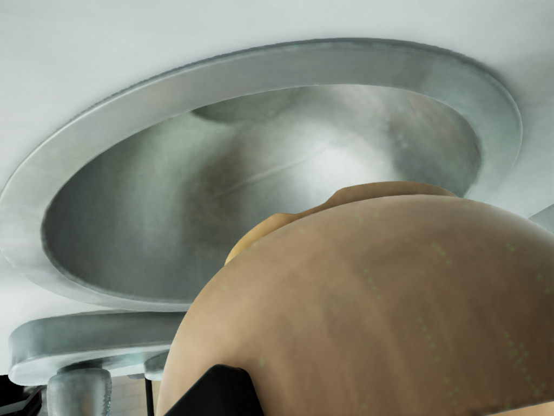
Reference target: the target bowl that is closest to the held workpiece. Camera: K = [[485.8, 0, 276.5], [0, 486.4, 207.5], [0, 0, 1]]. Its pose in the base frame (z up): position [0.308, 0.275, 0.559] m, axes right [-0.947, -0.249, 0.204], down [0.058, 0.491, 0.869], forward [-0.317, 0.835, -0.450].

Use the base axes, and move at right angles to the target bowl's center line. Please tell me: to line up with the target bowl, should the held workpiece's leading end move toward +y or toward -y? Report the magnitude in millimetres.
+y, 19.3 mm
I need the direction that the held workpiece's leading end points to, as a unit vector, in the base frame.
[-0.04, 0.11, -0.99]
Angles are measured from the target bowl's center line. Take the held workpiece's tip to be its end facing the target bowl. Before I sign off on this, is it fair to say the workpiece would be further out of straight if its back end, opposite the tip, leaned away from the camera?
No
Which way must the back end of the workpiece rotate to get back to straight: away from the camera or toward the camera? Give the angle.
Away from the camera, 6.8°
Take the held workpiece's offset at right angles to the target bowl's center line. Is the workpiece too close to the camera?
Yes.
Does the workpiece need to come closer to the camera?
No.
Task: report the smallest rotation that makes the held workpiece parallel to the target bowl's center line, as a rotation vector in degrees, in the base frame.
[-6, -2, 0]
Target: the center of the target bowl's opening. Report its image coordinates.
(272, 229)
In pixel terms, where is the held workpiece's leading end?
(345, 256)
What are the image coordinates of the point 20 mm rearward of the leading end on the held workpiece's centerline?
(365, 318)
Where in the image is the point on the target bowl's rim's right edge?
(477, 177)
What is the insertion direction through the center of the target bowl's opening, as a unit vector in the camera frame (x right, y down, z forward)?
[-0.20, -0.87, 0.45]
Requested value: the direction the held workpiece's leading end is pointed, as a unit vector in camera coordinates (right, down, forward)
[-0.19, -0.81, 0.55]
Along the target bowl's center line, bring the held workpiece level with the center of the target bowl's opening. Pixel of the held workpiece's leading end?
(329, 198)
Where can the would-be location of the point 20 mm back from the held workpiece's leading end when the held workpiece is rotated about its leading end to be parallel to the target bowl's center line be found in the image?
(364, 320)
